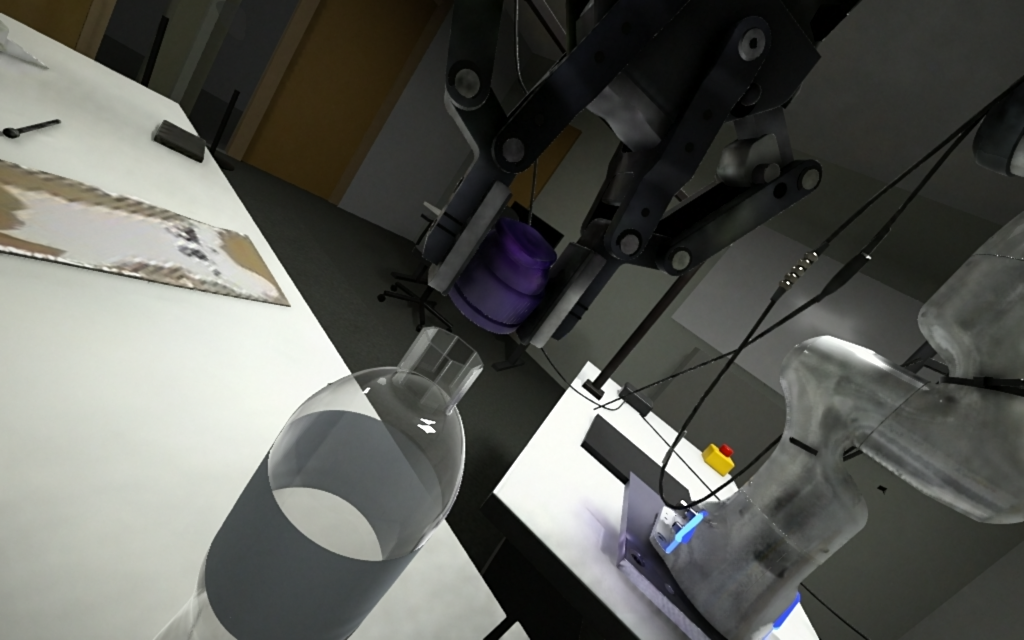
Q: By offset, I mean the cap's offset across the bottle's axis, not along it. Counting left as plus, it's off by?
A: 1.5 mm
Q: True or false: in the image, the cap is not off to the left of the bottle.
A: False
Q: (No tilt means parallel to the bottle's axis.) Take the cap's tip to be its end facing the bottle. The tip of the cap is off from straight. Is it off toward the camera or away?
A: away
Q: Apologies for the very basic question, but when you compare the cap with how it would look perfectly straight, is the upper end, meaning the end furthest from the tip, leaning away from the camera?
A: No
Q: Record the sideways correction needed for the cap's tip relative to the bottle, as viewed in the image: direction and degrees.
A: Right, 4°
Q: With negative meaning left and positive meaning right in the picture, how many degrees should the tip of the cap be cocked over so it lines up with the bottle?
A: 4°
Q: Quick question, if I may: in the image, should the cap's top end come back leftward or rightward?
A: It should come back 4° leftward.
